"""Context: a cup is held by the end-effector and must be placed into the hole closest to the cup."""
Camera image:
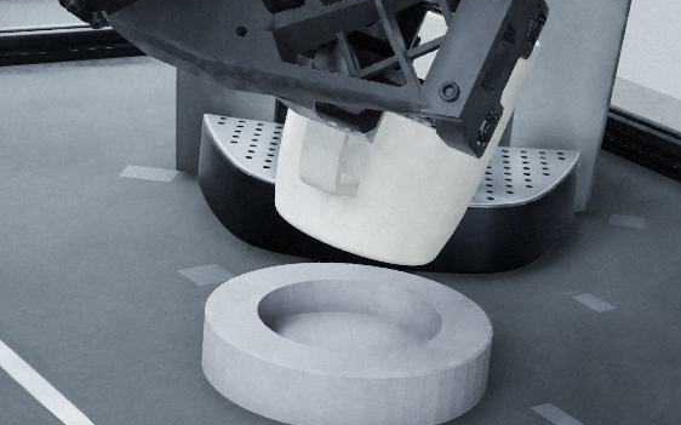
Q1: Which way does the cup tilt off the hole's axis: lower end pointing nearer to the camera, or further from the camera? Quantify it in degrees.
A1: Nearer, 7 deg

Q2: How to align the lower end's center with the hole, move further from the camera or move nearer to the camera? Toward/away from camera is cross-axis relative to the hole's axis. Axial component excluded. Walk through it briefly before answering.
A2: Lower end at [353, 234], hole at [350, 314]
Gap along the axis ≈ 39.4 mm
Pushed straight in, it lands at [344, 335]
Its miss has a component of 21.0 px nearer to the camera
Scale that way ≈ 1.06 px/mm
Offset = 21.0 / 1.06 = 19.8 mm
Answer: Further

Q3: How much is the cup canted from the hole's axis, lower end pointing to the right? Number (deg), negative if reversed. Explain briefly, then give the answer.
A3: Lower end at [353, 234]
50 mm back along its center line: [399, 104]
If it were straight, that would be at [365, 100]
The difference has a component of 33.8 px to the right
At about 2.85 px/mm, that's 33.8 / 2.85 = 11.9 mm
Its tail end leans asin(11.9 / 50) = 14° that way, so its lower end points to the left
Answer: -14
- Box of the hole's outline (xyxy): [257, 279, 442, 353]
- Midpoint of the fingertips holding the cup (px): [365, 73]
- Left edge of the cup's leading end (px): [274, 208]
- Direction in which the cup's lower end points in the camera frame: [-0.33, 0.92, 0.19]
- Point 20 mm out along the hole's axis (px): [354, 265]
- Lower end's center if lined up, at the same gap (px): [359, 216]
